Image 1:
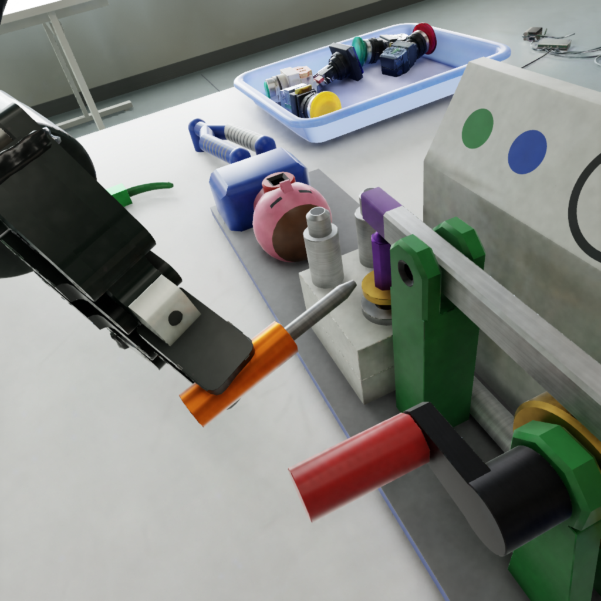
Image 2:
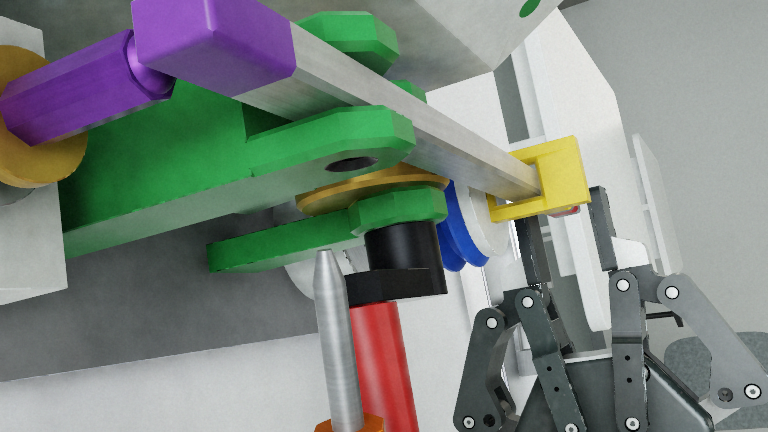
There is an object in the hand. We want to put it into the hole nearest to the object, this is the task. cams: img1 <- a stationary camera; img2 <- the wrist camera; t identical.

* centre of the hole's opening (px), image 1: [405, 273]
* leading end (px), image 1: [354, 282]
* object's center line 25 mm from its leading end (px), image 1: [303, 322]
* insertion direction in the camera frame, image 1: [0.91, -0.37, 0.20]
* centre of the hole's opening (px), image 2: [351, 164]
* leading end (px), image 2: [324, 249]
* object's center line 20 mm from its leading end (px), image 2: [339, 358]
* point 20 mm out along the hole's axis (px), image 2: [368, 266]
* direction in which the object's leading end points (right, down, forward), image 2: [-0.13, -0.99, -0.10]
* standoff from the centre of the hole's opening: 16.5 mm
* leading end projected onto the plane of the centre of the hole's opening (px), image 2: [310, 161]
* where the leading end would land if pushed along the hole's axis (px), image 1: [392, 267]
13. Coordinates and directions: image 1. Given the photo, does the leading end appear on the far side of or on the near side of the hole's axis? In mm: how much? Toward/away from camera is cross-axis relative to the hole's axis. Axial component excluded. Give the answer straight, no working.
9.3 mm to the far side
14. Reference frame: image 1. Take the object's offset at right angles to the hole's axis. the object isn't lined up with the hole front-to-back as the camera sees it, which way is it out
back, away from the camera
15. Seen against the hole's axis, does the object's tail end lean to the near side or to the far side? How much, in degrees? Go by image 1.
4° to the near side
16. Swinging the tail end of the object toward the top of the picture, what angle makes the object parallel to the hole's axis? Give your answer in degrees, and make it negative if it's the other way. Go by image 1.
15
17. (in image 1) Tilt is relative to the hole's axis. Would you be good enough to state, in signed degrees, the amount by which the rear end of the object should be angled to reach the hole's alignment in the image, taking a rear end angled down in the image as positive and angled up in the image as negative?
-15°
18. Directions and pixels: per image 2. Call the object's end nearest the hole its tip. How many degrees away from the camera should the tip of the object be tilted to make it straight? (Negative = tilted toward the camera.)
15°
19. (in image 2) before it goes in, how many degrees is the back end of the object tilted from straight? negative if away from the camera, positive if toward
-15°
